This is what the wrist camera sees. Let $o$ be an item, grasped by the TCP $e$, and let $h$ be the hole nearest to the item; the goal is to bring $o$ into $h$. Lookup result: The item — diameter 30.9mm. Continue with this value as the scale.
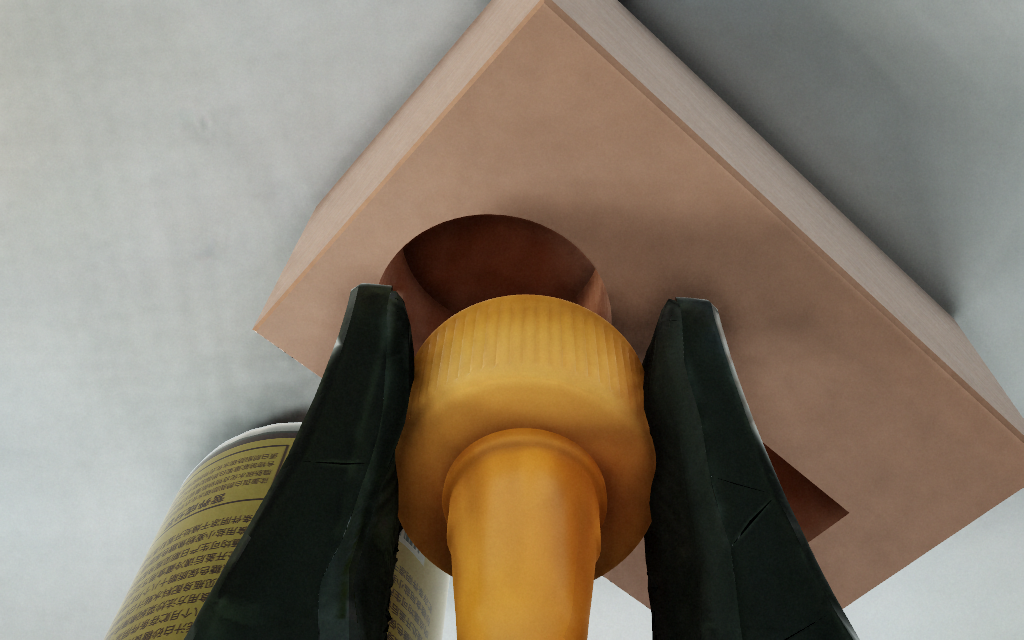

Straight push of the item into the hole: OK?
No. Swing the item's rear end 4° away from the camera, pivoting on its leading end. Shift the item 5.3 mm left and 4.6 mm toward the camera. Then guide it straight in.
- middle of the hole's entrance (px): (492, 324)
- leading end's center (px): (526, 403)
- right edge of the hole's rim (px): (610, 332)
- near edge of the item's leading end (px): (535, 292)
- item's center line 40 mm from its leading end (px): (522, 627)
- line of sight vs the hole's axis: 30°
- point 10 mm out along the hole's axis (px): (487, 363)
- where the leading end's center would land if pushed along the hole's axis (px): (528, 356)
